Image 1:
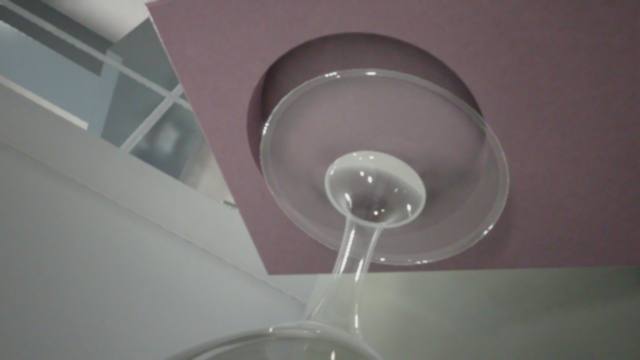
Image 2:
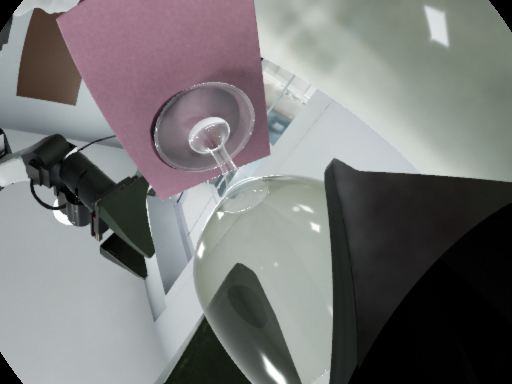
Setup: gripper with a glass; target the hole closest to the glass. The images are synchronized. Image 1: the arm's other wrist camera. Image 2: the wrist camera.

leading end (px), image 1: [378, 176]
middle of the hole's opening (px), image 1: [361, 147]
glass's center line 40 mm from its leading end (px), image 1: [335, 322]
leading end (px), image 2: [206, 130]
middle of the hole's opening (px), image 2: [199, 133]
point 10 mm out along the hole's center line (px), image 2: [203, 142]
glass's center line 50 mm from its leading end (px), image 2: [247, 200]
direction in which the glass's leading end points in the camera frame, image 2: [-0.46, -0.72, 0.52]
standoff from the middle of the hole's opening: 7.0 mm
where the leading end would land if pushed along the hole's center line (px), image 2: [203, 124]
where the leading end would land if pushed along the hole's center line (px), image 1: [382, 158]
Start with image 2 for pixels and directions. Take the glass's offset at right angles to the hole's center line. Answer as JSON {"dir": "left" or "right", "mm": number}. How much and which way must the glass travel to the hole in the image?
{"dir": "left", "mm": 3.9}
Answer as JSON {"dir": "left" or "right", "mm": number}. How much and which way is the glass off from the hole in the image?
{"dir": "right", "mm": 3.9}
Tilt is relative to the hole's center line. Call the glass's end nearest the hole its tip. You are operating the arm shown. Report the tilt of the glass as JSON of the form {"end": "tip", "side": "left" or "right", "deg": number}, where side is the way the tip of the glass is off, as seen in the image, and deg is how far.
{"end": "tip", "side": "left", "deg": 3}
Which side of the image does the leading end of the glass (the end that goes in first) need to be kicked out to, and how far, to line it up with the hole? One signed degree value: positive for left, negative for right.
-3°
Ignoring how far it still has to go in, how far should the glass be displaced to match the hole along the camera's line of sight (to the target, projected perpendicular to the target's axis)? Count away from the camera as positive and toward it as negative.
+4.2 mm
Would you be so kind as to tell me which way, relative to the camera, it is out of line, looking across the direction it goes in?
Toward the camera
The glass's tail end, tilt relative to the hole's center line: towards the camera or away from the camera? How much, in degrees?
away, 3 degrees
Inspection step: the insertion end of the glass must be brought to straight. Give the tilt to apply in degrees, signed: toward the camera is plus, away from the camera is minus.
-3°
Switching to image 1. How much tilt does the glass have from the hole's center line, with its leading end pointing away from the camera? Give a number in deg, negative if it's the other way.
-4
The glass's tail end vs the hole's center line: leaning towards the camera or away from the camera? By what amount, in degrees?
away, 4 degrees
